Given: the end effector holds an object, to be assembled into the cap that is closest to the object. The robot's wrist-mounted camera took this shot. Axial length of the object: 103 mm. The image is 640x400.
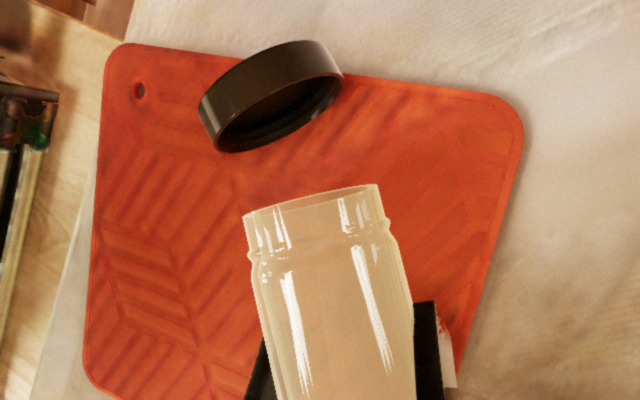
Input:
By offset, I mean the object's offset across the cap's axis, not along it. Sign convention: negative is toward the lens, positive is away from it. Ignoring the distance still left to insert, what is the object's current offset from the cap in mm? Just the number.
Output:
-3.2
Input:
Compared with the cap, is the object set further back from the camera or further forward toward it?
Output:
Further forward
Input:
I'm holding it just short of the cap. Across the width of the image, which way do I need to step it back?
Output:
To the right.
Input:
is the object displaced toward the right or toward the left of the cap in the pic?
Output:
toward the left
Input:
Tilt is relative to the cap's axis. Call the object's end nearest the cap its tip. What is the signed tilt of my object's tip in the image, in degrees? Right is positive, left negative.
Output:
14.5°
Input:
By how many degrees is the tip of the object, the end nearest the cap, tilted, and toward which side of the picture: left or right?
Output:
14.5° to the right
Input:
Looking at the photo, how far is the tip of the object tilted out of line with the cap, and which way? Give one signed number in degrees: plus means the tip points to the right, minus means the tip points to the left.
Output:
14.5°
